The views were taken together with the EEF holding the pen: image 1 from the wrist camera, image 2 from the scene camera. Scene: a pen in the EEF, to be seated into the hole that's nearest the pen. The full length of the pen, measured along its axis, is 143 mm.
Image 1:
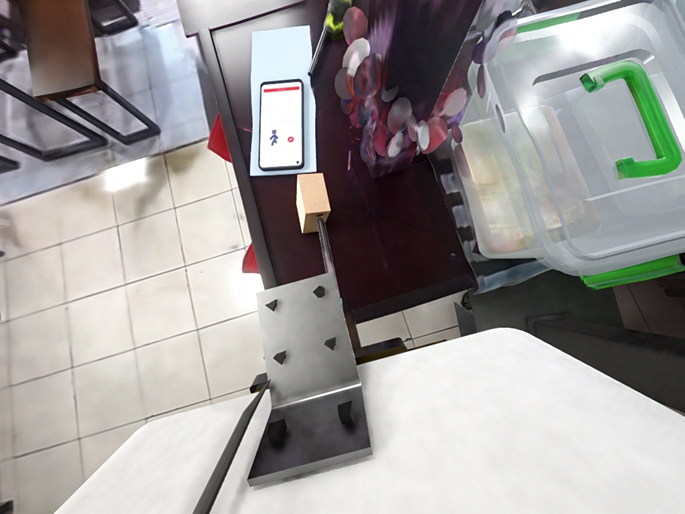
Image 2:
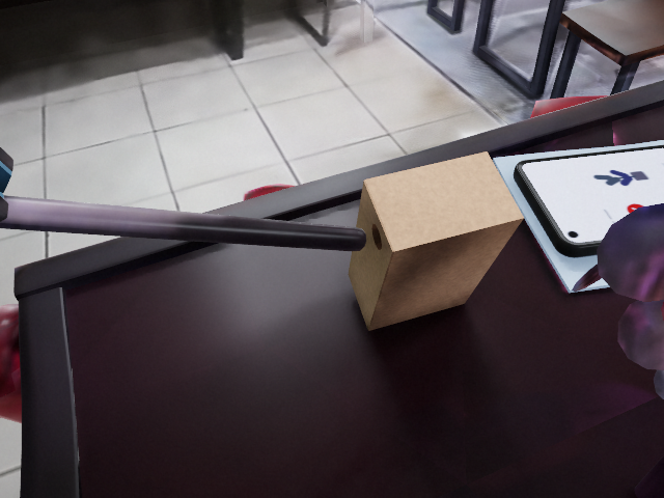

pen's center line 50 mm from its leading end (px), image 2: (224, 228)
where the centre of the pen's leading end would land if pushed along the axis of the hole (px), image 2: (376, 235)
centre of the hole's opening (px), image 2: (376, 237)
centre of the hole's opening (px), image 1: (319, 215)
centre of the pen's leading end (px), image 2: (361, 239)
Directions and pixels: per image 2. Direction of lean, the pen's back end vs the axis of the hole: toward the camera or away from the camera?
toward
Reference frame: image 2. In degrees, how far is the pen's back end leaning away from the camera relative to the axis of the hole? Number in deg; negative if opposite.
-20
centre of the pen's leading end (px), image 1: (320, 219)
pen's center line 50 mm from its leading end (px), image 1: (326, 252)
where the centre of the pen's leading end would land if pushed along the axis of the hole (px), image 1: (319, 215)
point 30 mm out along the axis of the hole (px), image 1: (324, 238)
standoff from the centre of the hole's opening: 6 mm
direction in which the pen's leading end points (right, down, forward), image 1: [-0.20, -0.82, 0.54]
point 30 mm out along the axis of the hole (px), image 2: (295, 257)
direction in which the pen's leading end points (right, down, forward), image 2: [0.87, 0.06, 0.48]
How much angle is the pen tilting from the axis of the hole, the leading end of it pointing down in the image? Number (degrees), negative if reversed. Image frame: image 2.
16
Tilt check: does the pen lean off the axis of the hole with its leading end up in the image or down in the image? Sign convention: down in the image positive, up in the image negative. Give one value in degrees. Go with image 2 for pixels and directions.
16
